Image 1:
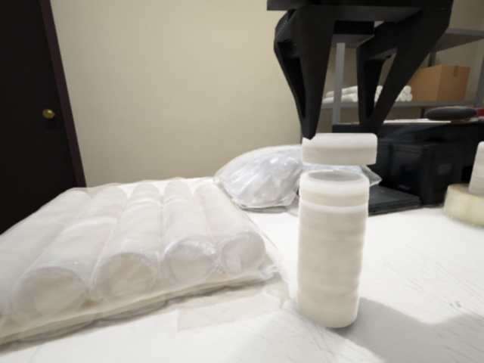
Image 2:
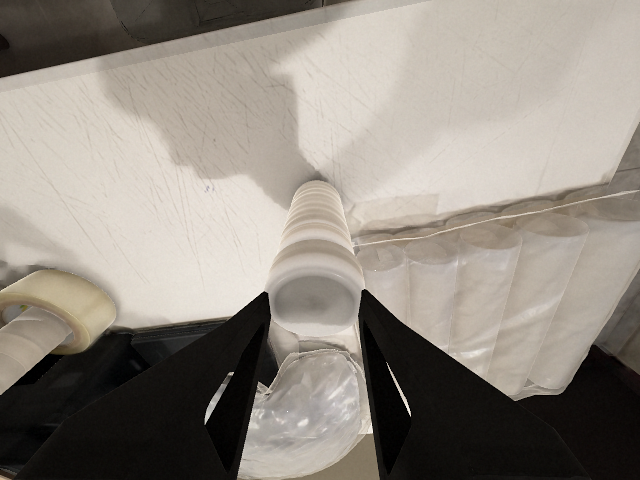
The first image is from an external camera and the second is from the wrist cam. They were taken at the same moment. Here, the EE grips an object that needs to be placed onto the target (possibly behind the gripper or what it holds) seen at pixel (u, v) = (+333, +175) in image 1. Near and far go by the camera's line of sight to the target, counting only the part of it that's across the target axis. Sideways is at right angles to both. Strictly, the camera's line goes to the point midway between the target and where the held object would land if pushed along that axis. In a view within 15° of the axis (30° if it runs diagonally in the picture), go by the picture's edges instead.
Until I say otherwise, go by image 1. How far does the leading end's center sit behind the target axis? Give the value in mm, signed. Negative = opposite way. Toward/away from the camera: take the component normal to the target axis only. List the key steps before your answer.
Image 1: leading end at [336, 160], target at [333, 175]
Image 2: leading end at [316, 278], target at [315, 272]
Let g be the gap along the axis, d the offset away from image 1's camera, and s the offset to the right in image 1
s ≈ 1.5 mm
In image 1 it looks 11.1 mm out along the axis: 0.98 g + 0.21 d = 11.1
In image 2 it looks 3.8 mm out along the axis: 0.61 g + 0.72 d - 0.34 s = 3.8
Solving: g = 12.3 mm, d = -4.4 mm
=> -4.4
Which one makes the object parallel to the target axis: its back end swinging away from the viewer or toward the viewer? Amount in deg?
toward, 3°
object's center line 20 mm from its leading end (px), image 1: [338, 134]
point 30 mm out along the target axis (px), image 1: [335, 137]
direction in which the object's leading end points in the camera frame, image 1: [0.01, 0.98, 0.20]
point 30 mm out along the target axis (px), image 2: [314, 307]
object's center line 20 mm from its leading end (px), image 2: [314, 305]
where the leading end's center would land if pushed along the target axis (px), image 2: [316, 266]
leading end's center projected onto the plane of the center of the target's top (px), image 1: [335, 176]
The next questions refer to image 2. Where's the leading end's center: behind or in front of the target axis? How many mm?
in front, 4.6 mm
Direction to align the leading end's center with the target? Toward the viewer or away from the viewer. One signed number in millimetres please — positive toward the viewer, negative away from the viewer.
-4.6
